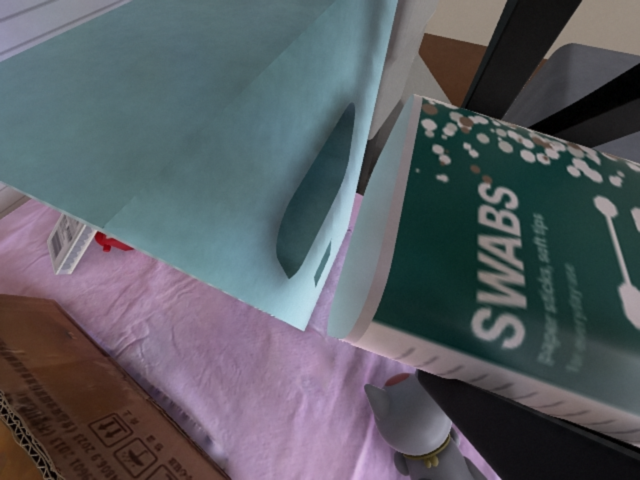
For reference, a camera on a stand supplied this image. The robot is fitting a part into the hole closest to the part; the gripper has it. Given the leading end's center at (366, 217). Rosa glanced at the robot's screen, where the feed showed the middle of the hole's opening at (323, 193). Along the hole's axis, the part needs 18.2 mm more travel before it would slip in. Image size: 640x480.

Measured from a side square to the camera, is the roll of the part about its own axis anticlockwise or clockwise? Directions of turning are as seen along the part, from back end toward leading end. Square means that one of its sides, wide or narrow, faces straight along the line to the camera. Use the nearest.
Clockwise
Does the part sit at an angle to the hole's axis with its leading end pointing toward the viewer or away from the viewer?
Toward
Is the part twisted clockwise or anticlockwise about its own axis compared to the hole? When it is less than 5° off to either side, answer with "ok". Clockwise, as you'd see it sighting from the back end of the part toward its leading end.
ok
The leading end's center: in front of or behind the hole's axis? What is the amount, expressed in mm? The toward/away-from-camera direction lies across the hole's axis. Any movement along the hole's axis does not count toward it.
17.9 mm in front
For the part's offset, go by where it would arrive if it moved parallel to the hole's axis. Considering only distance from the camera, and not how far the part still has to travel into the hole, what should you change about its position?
Move it farther from the camera
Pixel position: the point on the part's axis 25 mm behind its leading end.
(453, 247)
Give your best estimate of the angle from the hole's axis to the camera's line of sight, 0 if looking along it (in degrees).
75.8
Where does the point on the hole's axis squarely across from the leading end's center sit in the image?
(370, 209)
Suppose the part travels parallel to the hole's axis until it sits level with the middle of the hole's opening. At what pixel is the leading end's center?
(306, 196)
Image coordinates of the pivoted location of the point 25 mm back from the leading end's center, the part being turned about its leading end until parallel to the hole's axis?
(461, 249)
